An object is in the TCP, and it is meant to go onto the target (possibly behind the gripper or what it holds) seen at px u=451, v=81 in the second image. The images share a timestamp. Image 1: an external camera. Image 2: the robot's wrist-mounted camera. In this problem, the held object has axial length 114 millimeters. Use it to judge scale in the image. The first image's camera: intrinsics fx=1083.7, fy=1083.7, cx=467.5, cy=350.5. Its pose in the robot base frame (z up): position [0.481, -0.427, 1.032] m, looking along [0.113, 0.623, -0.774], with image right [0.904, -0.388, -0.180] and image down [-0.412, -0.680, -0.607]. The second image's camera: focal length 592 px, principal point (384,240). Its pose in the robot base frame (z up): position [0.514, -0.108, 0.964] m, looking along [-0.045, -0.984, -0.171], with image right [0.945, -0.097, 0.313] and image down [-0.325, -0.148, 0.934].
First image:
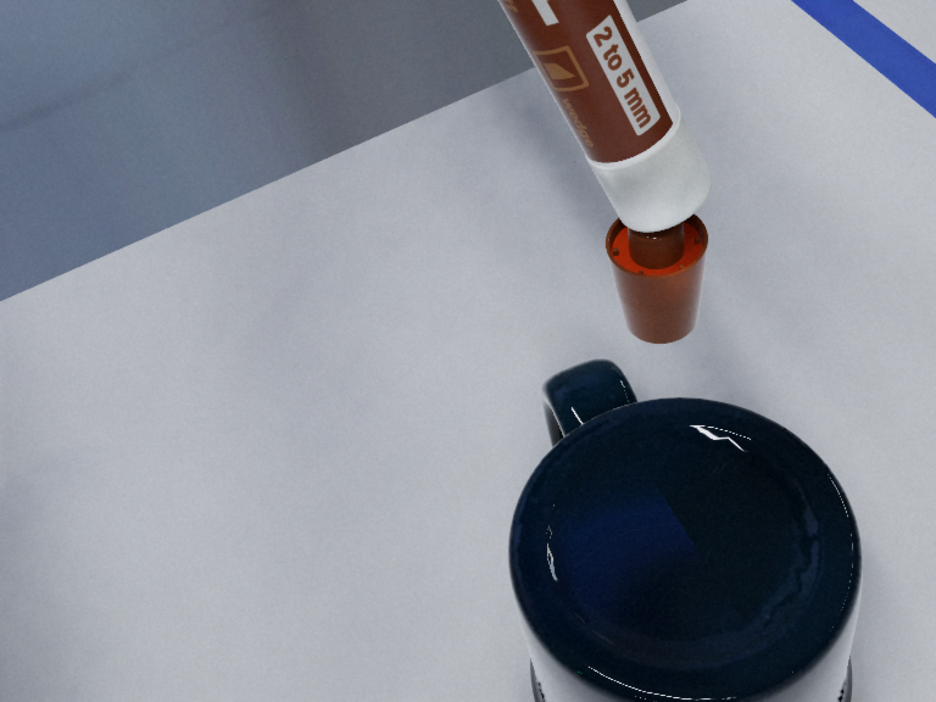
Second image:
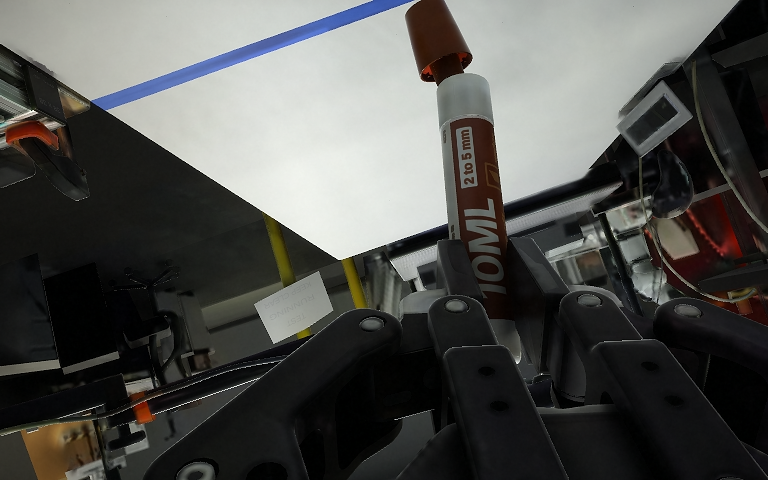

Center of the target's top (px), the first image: (654,219)
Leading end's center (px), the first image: (665,197)
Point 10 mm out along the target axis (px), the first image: (652,179)
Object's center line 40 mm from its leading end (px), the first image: (571,17)
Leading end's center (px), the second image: (462,89)
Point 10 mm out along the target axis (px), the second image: (461,108)
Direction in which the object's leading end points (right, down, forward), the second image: [-0.04, -0.93, 0.37]
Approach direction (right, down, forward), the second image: [-0.31, -0.93, 0.17]
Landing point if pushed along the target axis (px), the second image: (458,78)
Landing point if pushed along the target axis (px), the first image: (666,212)
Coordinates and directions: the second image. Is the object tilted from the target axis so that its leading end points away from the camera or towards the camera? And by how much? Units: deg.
Away, 15 degrees
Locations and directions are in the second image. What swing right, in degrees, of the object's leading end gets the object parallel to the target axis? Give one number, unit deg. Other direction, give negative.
-12
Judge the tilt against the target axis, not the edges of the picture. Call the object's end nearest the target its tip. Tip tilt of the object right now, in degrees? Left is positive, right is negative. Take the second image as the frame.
-12°
